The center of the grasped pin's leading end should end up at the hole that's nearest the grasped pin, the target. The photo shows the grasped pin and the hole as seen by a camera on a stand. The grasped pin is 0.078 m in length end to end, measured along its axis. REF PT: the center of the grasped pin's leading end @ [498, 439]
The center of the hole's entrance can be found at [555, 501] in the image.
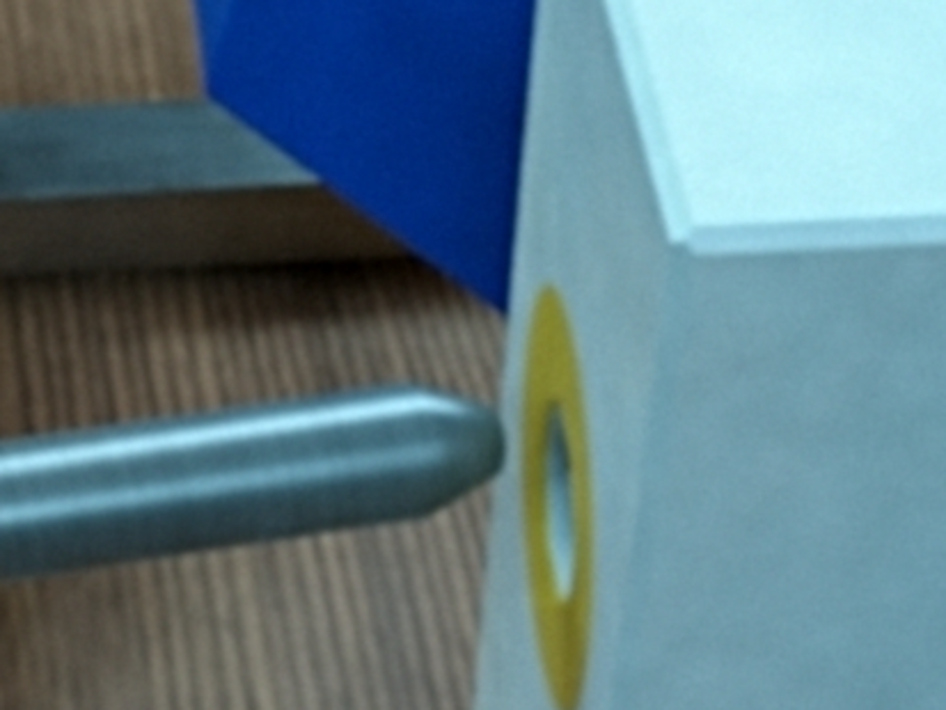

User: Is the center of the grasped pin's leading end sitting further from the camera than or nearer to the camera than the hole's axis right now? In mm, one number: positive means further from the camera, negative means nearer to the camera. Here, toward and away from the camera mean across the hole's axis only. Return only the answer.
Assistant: -3.9
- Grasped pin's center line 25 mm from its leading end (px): [79, 501]

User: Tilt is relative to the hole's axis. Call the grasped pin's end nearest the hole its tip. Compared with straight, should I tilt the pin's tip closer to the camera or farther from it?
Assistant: Closer to the camera.

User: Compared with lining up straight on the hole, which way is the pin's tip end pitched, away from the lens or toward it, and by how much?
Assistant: Away from the lens, 7.4°
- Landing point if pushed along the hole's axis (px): [563, 436]
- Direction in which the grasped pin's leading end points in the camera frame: [0.98, -0.15, 0.13]
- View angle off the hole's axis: 80.7°
